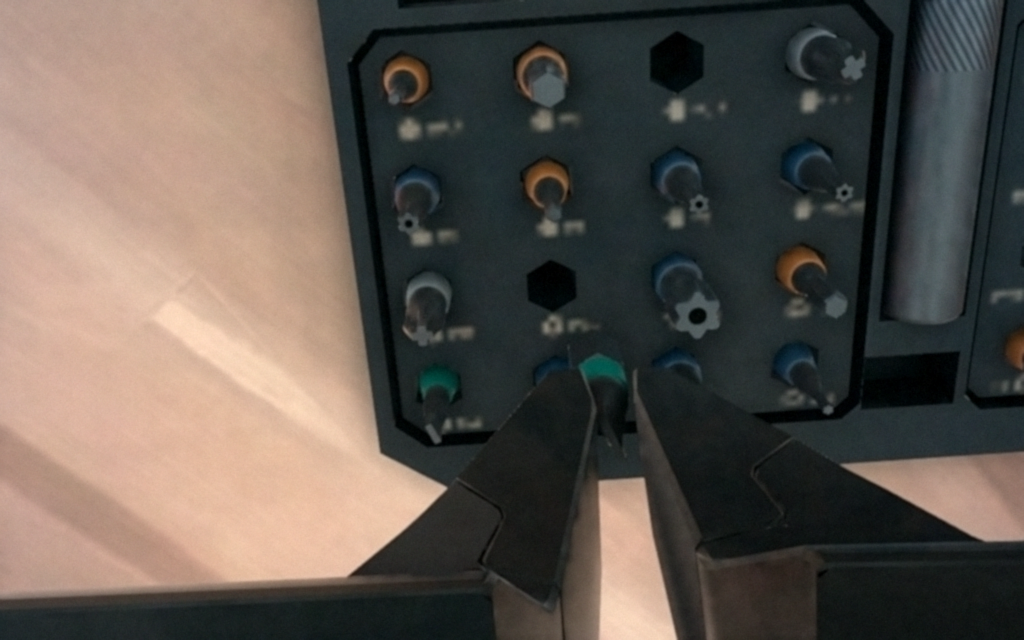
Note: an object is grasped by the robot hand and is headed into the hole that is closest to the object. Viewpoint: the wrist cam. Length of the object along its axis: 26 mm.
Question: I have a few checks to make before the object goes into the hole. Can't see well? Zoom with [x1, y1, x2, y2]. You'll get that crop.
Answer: [430, 230, 720, 520]
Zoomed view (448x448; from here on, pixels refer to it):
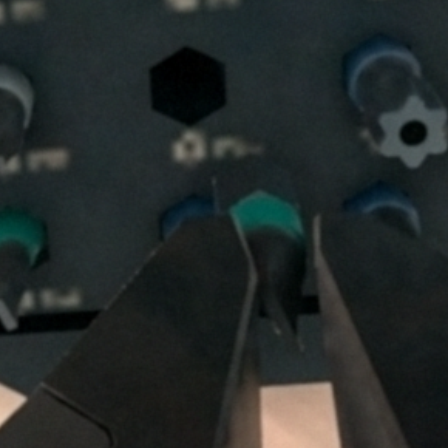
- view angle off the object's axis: 22 deg
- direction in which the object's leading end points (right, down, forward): [0.00, -0.33, 0.95]
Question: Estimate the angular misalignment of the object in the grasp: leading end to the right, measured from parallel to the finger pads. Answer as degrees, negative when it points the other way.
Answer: -1
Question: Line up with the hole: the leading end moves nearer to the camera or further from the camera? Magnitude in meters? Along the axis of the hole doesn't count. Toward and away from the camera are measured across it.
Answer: 0.0054 m nearer
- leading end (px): (251, 190)
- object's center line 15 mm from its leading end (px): (267, 261)
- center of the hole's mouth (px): (188, 86)
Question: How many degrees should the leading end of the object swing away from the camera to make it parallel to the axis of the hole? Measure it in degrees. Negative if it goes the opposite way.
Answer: -4
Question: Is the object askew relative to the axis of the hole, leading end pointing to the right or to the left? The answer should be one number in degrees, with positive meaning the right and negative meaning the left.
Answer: 0
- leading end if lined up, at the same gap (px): (198, 142)
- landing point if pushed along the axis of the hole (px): (236, 130)
